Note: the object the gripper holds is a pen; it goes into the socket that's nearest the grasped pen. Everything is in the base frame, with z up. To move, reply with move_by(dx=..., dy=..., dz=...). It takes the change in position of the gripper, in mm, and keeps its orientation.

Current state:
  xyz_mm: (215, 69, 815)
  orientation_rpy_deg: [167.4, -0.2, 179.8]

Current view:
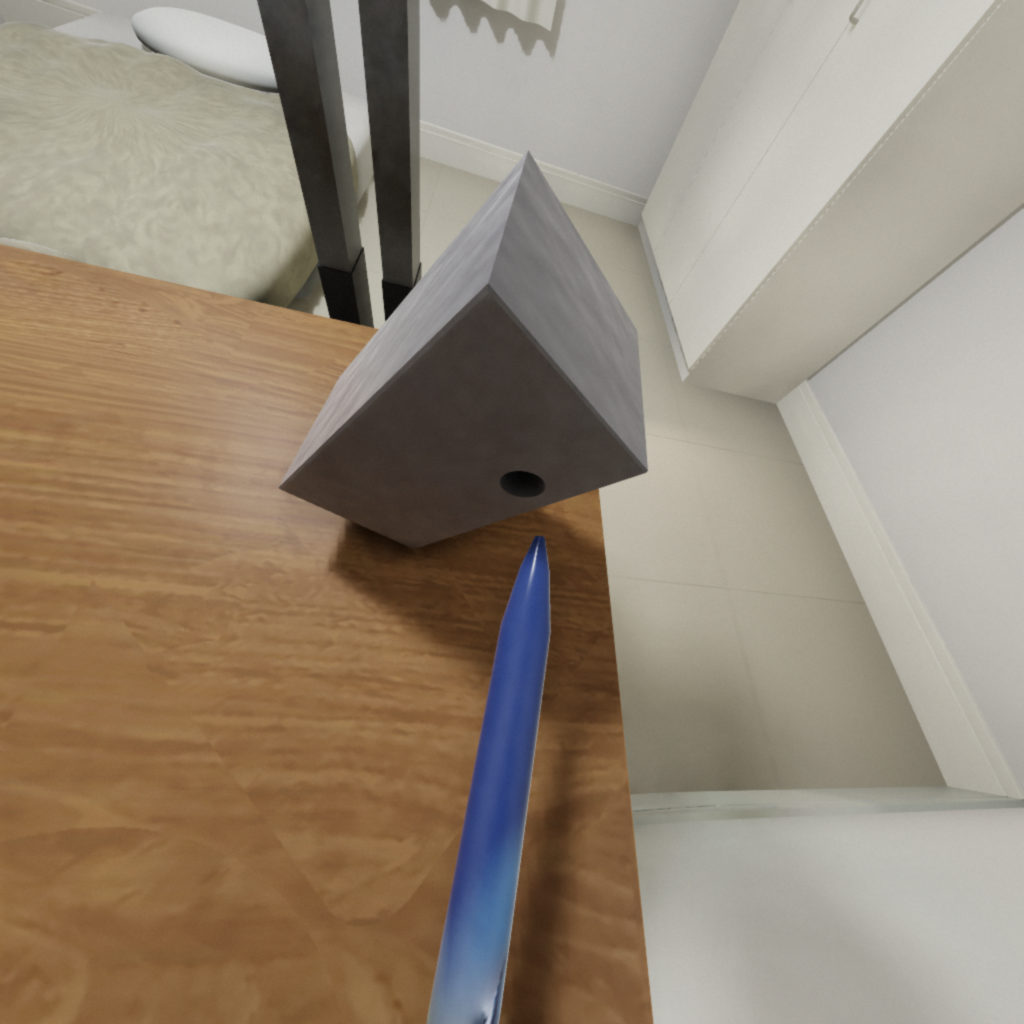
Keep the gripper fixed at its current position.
move_by(dx=0, dy=0, dz=0)
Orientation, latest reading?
[167.4, -0.2, 179.8]
